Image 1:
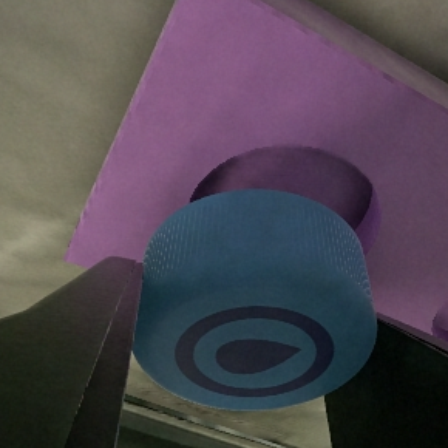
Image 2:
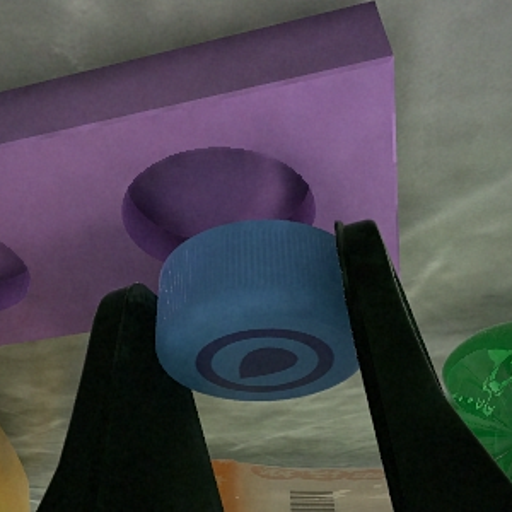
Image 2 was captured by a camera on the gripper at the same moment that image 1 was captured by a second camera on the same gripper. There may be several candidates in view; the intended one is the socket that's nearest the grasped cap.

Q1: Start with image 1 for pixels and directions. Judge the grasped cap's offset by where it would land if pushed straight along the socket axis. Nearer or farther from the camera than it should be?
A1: nearer
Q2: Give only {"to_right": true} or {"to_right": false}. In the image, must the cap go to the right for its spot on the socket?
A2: {"to_right": true}
